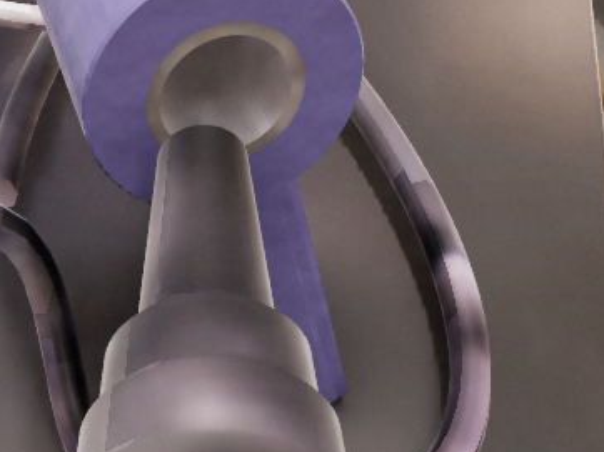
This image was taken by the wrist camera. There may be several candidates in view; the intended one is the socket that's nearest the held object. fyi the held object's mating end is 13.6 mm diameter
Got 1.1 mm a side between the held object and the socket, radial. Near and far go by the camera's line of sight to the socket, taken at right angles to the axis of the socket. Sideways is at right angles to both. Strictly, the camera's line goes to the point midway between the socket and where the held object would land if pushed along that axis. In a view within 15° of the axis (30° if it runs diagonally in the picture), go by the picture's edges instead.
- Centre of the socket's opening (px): [225, 95]
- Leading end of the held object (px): [202, 159]
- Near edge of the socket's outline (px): [201, 44]
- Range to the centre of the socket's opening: 15.7 cm
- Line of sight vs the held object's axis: 42.2 degrees
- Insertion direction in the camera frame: [-0.20, -0.67, 0.72]
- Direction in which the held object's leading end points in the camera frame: [0.04, -0.77, 0.64]
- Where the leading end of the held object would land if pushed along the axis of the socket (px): [182, 116]
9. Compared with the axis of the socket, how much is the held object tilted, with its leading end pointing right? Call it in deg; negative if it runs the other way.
15.5
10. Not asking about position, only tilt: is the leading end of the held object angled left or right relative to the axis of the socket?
Right
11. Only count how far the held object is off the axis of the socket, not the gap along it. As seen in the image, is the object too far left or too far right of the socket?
Too far left
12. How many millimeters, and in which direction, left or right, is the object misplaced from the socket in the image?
5.5 mm, left
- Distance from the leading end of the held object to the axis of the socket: 5.5 mm
